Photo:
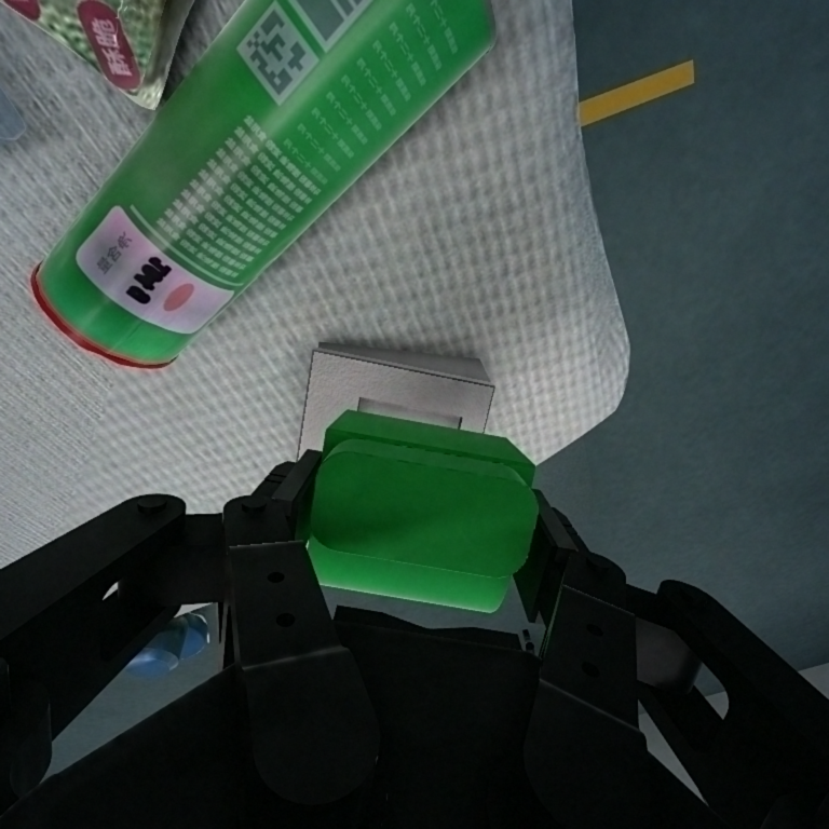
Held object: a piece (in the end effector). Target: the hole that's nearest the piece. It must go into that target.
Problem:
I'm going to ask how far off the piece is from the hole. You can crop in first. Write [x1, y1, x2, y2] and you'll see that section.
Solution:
[230, 290, 610, 670]
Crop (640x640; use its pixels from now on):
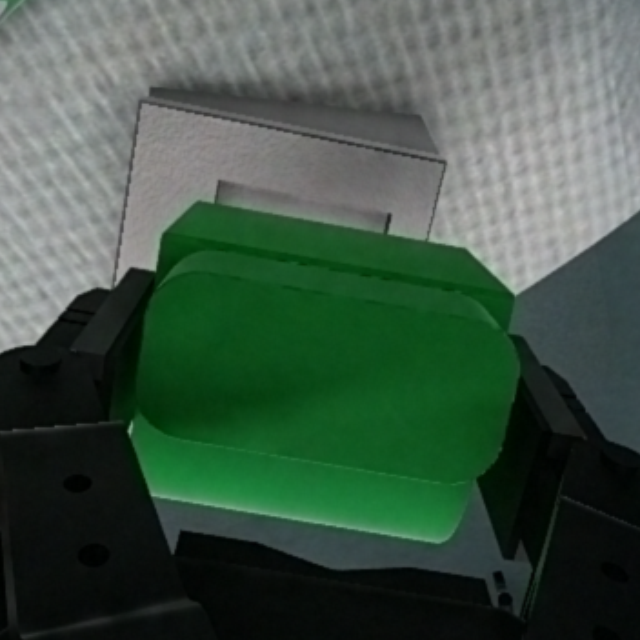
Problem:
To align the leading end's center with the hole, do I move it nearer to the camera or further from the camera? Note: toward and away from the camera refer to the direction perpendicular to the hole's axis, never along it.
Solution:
Further
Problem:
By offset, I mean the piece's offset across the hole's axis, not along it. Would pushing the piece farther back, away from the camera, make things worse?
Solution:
No
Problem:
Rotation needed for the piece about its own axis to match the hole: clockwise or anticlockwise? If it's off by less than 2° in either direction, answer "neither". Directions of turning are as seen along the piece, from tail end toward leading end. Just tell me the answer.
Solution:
neither
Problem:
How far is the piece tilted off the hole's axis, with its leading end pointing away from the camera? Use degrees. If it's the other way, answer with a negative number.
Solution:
4.2
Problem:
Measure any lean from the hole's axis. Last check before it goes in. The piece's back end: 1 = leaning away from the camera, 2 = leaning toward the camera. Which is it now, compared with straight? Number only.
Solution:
2
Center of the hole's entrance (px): (289, 276)
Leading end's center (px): (308, 349)
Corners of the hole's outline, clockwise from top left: (218, 179), (392, 213), (356, 367), (190, 336)
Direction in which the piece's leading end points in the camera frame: [-0.01, -0.15, 0.99]
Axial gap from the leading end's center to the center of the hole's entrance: 96 mm
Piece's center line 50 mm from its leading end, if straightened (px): (306, 479)
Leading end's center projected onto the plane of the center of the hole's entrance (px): (310, 237)
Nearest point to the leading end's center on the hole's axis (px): (275, 408)
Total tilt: 4.2°
